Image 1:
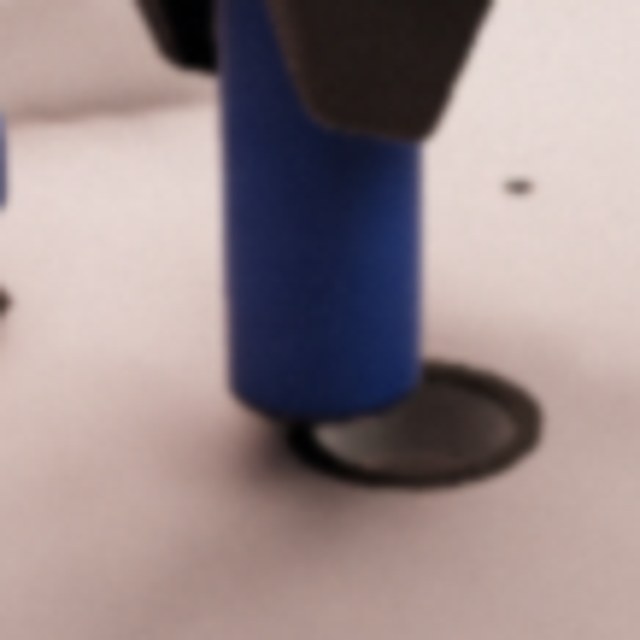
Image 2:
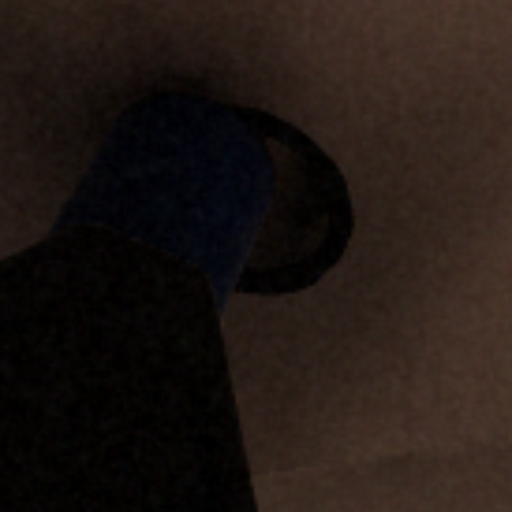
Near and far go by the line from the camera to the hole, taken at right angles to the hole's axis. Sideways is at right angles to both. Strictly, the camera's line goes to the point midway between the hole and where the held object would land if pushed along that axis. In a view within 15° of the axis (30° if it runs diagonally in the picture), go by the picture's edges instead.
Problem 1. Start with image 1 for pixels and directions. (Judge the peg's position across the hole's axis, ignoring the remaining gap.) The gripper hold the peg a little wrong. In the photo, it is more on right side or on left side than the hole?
Left side
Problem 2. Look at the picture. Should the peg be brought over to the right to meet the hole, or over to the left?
right
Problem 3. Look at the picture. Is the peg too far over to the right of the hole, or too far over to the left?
left
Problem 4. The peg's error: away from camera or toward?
Toward the camera.
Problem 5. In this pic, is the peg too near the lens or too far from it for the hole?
Too near
